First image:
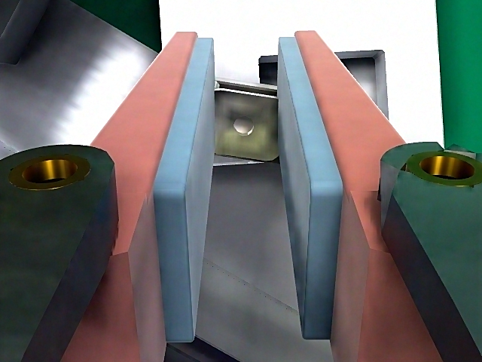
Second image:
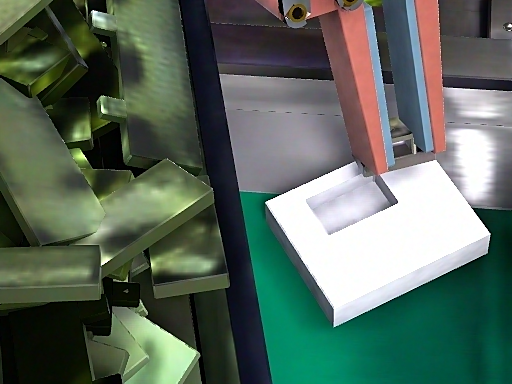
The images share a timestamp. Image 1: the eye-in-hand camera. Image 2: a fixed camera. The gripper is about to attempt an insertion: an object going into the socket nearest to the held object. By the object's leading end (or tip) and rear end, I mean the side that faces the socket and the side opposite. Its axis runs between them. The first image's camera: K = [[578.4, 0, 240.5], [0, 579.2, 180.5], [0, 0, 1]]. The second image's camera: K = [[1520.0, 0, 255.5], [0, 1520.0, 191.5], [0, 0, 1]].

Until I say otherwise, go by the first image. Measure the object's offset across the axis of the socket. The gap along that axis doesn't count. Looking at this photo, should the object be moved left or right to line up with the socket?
It should be moved right.
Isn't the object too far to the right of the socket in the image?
No
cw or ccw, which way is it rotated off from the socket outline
cw
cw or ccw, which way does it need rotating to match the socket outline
ccw
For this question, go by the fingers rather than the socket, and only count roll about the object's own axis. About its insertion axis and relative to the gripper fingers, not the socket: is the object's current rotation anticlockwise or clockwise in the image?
clockwise
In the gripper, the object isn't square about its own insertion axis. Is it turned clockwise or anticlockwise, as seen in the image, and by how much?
clockwise, 9°
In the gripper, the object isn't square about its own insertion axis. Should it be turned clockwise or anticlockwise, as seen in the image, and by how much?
anticlockwise, 9°
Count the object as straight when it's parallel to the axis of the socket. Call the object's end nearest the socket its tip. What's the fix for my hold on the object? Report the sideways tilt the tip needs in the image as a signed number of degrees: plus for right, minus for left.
-3°
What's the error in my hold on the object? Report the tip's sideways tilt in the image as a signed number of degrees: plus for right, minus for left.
3°
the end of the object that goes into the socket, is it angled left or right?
right
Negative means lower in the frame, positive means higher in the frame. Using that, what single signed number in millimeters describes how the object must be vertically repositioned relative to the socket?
+6.6 mm
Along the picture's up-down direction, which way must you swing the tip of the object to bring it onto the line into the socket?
Downward
